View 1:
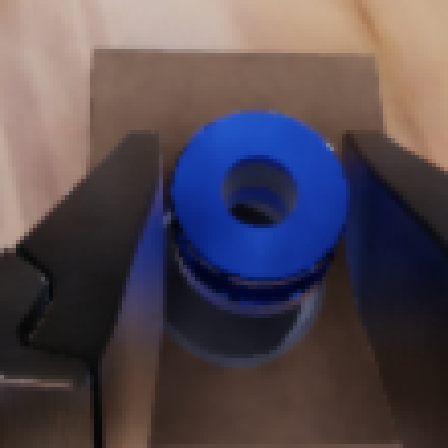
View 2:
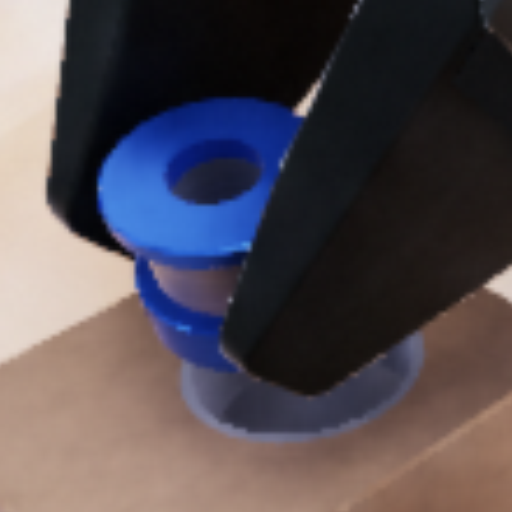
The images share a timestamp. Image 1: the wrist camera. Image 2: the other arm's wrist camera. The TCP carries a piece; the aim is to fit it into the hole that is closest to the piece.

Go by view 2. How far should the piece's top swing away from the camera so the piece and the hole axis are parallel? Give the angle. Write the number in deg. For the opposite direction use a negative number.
8

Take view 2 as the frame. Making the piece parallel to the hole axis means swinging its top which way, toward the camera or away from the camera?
away

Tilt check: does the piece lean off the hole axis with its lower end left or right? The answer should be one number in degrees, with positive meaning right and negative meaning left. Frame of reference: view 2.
2

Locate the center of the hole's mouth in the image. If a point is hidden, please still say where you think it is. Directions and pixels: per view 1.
(234, 266)

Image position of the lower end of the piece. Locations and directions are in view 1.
(252, 233)

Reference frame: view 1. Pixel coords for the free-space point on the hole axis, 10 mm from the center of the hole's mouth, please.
(246, 248)

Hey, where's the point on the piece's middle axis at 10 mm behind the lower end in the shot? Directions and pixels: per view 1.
(257, 204)

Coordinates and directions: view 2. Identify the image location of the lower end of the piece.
(256, 296)

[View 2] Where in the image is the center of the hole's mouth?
(302, 360)

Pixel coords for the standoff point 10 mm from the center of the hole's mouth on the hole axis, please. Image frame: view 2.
(279, 274)

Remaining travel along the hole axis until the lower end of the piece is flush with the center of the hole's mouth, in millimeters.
8.2 mm

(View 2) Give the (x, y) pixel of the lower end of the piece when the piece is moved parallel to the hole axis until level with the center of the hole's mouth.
(277, 366)

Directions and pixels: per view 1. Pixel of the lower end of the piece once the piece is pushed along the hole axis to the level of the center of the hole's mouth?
(242, 249)

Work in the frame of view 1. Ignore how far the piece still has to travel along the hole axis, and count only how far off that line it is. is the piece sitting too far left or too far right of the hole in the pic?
too far right

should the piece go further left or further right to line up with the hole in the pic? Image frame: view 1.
further left
